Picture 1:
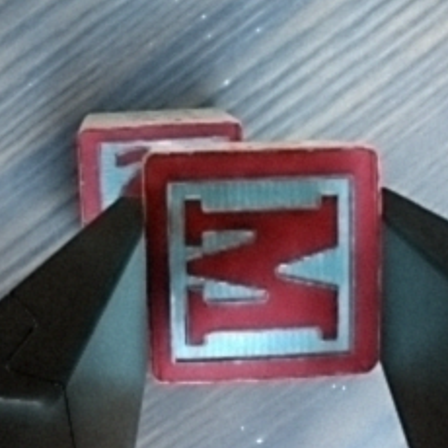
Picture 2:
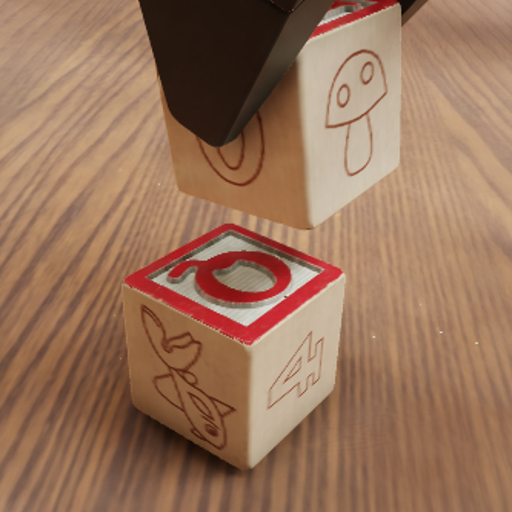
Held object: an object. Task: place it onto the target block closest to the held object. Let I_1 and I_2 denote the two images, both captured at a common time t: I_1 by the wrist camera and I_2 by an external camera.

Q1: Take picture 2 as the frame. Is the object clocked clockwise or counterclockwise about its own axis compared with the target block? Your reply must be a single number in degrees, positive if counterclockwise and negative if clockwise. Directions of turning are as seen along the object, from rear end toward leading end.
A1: -1
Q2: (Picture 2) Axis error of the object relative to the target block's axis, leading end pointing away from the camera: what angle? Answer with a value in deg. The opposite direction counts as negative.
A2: 0
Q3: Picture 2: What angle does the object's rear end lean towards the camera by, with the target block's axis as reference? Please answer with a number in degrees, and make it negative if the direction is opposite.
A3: 0
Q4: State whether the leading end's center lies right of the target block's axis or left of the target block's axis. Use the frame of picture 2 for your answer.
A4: right
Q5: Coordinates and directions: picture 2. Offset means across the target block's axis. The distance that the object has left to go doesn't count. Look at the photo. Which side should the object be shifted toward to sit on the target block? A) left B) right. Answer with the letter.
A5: A
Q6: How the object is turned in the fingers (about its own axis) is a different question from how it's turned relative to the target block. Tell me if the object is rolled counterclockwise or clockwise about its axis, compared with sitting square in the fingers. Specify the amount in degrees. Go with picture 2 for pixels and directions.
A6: 0°
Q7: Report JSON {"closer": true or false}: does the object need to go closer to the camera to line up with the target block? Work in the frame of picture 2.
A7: {"closer": true}
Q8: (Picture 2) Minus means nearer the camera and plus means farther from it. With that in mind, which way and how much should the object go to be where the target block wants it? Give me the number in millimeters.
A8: -8.5 mm
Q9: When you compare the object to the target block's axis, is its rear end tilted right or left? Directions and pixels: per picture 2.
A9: left
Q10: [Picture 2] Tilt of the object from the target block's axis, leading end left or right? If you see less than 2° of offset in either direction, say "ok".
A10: right
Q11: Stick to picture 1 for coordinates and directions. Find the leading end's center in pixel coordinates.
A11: [245, 234]
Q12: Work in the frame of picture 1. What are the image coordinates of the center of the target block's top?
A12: [164, 205]
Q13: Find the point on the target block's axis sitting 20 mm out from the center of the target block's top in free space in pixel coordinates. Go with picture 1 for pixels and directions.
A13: [171, 231]
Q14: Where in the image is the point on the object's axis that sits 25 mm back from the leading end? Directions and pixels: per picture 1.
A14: [261, 261]
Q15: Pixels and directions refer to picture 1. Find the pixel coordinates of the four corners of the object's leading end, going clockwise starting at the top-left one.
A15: [150, 144], [334, 139], [336, 318], [156, 326]
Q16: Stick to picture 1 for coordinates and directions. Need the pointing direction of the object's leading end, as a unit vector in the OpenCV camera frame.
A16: [0.00, -0.03, 1.00]
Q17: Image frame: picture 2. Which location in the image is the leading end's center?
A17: [291, 178]
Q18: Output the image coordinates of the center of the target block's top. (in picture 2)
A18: [237, 274]
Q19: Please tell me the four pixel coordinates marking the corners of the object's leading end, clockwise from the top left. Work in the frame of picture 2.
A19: [173, 192], [277, 135], [402, 166], [309, 234]
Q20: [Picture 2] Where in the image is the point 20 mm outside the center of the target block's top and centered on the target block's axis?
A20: [238, 175]
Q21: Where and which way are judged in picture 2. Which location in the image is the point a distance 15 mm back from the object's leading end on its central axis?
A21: [284, 99]
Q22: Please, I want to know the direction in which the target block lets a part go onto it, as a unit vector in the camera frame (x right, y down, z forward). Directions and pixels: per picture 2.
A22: [-0.10, 0.84, 0.54]
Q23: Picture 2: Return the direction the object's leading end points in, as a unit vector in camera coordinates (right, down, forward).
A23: [0.02, 0.83, 0.55]
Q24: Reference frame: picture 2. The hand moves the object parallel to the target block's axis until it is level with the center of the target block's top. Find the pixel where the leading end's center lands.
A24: [287, 252]
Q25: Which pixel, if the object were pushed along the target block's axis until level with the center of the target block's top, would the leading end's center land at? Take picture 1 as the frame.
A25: [231, 213]
